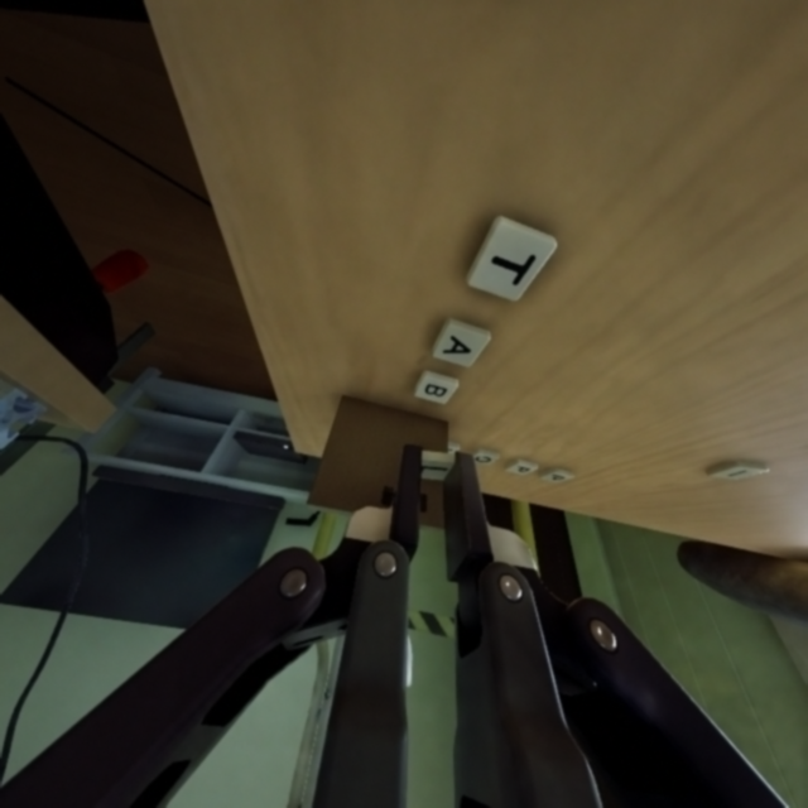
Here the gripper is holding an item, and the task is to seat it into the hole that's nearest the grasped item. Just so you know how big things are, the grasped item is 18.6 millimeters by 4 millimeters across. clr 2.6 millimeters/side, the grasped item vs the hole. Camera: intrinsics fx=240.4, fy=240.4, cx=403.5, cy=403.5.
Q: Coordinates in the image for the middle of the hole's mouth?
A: [404, 499]

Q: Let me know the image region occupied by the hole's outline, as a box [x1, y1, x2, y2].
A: [380, 485, 427, 513]

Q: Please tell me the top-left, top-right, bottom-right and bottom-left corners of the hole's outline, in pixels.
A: [384, 485], [427, 494], [426, 513], [380, 504]

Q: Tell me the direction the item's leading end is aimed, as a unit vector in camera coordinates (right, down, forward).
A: [-0.13, 0.61, 0.78]

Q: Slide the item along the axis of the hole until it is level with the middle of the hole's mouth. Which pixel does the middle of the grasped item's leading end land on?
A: [410, 488]

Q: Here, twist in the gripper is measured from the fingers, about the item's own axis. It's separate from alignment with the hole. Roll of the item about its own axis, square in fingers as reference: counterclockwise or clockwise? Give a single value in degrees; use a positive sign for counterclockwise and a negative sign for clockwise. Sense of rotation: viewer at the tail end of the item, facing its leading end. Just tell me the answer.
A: 5

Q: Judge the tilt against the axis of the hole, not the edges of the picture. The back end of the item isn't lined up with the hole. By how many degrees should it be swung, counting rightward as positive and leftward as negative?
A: +7°

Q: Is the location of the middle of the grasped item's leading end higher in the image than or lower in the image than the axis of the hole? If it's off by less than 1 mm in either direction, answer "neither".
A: Higher

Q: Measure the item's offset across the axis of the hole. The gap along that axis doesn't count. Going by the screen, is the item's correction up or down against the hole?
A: The correction is down on the screen.
